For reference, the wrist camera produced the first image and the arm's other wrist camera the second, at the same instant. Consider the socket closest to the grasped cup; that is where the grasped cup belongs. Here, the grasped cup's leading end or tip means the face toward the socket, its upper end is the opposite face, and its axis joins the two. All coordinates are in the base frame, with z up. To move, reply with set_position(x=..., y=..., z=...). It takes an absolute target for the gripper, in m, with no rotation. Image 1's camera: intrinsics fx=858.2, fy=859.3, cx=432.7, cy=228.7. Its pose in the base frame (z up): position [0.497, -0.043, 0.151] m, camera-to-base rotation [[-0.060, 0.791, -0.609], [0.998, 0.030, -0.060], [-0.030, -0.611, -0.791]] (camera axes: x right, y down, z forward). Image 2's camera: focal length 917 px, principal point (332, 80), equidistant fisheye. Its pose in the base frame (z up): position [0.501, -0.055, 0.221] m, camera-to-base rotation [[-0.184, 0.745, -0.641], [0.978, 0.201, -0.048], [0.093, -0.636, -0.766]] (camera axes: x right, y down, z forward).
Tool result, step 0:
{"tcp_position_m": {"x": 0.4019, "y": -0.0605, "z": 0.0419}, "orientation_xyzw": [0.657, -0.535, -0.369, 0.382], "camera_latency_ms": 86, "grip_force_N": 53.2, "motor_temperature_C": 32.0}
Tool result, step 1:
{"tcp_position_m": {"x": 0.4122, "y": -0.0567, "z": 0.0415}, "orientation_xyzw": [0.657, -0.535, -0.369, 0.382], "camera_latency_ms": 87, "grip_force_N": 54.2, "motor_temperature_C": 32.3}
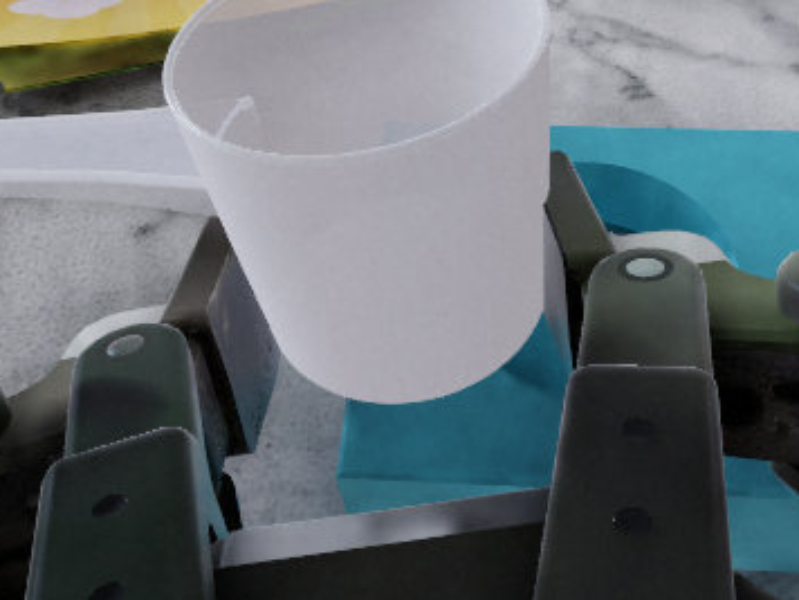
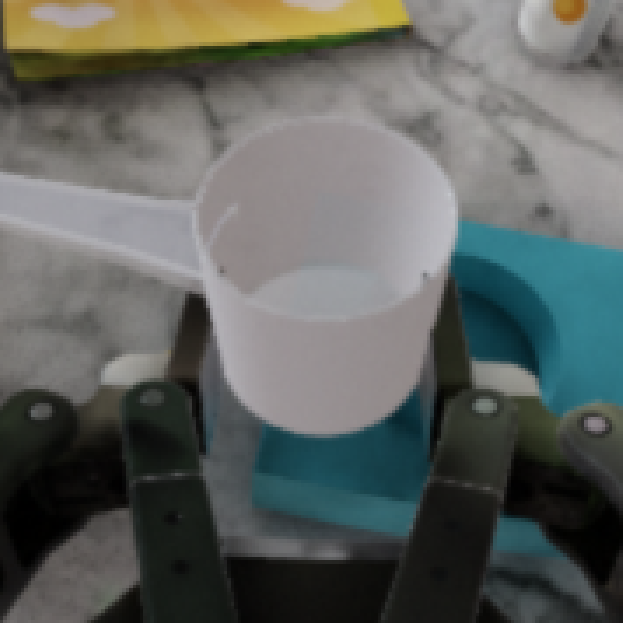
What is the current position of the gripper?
{"x": 0.4122, "y": -0.0567, "z": 0.0415}

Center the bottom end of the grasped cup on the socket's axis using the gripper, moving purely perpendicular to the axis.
set_position(x=0.4029, y=-0.0263, z=0.0415)
